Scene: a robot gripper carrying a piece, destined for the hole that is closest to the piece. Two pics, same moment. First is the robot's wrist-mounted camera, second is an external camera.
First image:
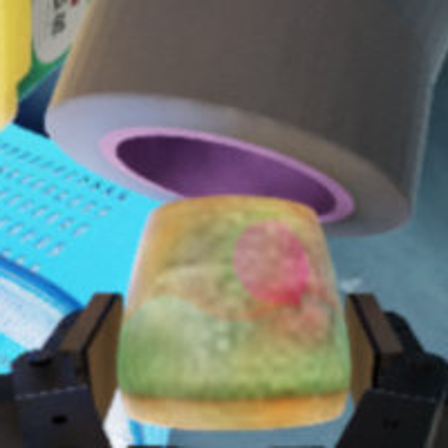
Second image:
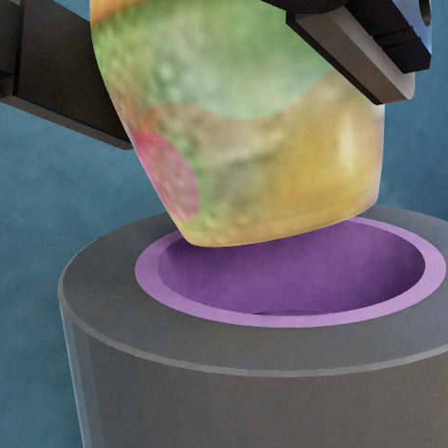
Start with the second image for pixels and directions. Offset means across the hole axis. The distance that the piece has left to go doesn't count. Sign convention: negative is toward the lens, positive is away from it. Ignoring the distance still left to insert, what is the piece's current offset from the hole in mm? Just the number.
4.3
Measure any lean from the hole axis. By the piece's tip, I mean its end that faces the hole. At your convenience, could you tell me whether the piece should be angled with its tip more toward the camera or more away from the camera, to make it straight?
Away
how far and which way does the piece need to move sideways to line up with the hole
2.1 mm right
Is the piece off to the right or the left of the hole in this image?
The left
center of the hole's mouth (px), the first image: (224, 182)
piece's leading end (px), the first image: (232, 214)
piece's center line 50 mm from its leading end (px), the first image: (234, 404)
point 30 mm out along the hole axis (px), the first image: (196, 292)
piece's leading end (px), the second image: (282, 219)
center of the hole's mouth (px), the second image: (292, 256)
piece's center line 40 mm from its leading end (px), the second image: (241, 37)
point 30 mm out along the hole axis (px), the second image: (291, 122)
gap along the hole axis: 7.4 mm
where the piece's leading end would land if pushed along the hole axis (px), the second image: (283, 249)
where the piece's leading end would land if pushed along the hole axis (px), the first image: (239, 188)
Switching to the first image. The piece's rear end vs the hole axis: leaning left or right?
right
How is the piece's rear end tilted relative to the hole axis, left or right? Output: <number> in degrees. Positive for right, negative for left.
14
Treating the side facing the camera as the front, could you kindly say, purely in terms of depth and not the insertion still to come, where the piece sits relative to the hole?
Behind it
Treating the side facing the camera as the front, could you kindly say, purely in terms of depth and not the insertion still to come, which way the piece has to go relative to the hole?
Toward the front
